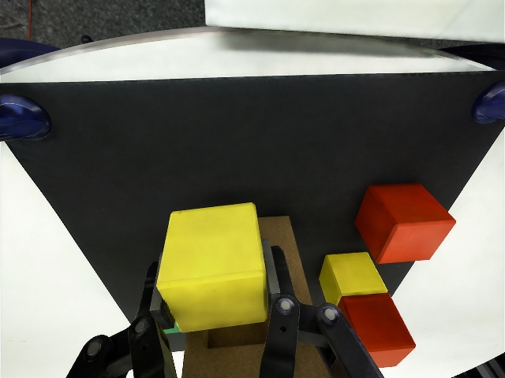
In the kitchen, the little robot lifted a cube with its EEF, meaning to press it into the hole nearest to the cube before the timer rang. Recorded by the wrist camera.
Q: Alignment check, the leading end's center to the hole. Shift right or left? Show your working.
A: Leading end at (223, 288), hole at (243, 304)
Gap along the axis ≈ 23.2 mm
Pushed straight in, it lands at (225, 305)
Its miss has a component of 17.9 px left
Scale that way ≈ 1.45 px/mm
Offset = 17.9 / 1.45 = 12.3 mm
Answer: Right

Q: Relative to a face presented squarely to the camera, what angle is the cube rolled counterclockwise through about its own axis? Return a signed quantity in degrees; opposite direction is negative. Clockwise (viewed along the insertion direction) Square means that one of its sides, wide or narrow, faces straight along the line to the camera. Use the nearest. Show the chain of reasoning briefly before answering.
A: Across its leading end, its midline runs from (184, 292) to (261, 283)
Square to the camera, that would run from (184, 300) to (259, 276)
So it's rolled about 12° clockwise
Answer: -12

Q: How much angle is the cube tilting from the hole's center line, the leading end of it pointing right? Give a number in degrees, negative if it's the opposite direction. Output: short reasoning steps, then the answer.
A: Leading end at (223, 288)
30 mm back along its center line: (216, 259)
If it were straight, that would be at (220, 259)
The difference has a component of 3.7 px left
At about 1.8 px/mm, that's 3.7 / 1.8 = 2.1 mm
Its back end leans asin(2.1 / 30) = 4° that way, so its leading end points right
Answer: 4

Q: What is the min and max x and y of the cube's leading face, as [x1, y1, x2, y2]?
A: [180, 252, 267, 333]

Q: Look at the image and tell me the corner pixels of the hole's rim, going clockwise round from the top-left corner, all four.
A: (206, 273), (275, 268), (287, 341), (202, 349)

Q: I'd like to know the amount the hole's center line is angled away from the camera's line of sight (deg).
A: 27°

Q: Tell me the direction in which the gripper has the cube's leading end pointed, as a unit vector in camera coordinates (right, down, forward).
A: [0.06, 0.77, 0.63]

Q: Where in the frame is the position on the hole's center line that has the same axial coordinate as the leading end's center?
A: (242, 286)
